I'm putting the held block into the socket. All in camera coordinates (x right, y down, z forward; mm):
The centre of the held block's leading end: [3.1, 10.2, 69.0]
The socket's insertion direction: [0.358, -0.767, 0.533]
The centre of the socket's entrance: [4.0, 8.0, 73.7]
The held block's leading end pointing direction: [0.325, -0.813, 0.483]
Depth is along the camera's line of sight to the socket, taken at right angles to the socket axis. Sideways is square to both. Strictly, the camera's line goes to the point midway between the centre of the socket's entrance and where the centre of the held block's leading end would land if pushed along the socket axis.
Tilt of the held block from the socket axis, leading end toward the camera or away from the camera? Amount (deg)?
Toward, 4 deg
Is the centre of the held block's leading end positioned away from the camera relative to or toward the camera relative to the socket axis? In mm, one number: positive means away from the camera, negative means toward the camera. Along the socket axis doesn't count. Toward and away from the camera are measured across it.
-3
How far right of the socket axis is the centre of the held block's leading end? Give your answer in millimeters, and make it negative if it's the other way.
0
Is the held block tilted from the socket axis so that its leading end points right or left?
Left
